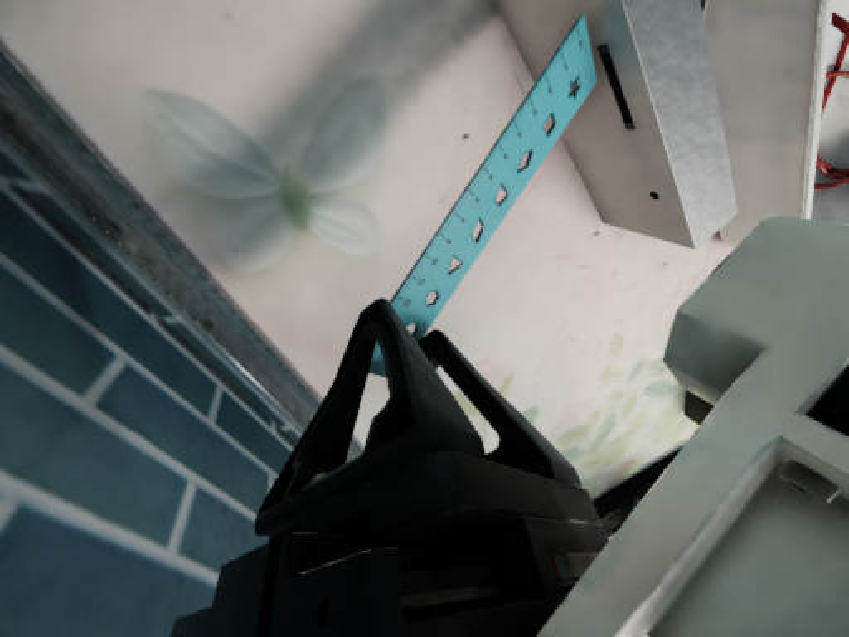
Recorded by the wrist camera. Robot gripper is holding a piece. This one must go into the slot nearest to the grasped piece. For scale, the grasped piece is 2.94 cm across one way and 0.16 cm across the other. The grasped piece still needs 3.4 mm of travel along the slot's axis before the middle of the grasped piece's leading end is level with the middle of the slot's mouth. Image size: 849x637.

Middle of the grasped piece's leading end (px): (589, 50)
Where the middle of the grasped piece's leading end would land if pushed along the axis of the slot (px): (596, 43)

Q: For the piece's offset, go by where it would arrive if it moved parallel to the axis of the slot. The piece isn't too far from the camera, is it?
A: No, it isn't.

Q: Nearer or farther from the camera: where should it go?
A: farther

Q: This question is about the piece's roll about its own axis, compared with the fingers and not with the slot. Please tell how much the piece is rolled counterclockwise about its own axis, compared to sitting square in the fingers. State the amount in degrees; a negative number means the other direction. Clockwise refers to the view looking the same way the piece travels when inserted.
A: -14

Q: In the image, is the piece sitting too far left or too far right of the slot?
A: Left

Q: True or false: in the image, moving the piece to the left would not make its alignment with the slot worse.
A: False
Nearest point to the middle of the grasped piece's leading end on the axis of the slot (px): (611, 96)

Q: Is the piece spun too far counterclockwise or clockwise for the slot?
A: Clockwise

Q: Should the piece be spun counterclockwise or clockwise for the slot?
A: Counterclockwise
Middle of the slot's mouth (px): (617, 90)
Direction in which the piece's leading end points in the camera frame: [0.56, -0.83, -0.08]

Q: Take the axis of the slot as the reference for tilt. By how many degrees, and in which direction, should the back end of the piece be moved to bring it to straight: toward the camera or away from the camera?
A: 4°, away from the camera

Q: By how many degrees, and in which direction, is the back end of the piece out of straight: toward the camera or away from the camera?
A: 4°, toward the camera
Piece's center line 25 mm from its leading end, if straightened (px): (543, 98)
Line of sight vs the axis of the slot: 55 degrees
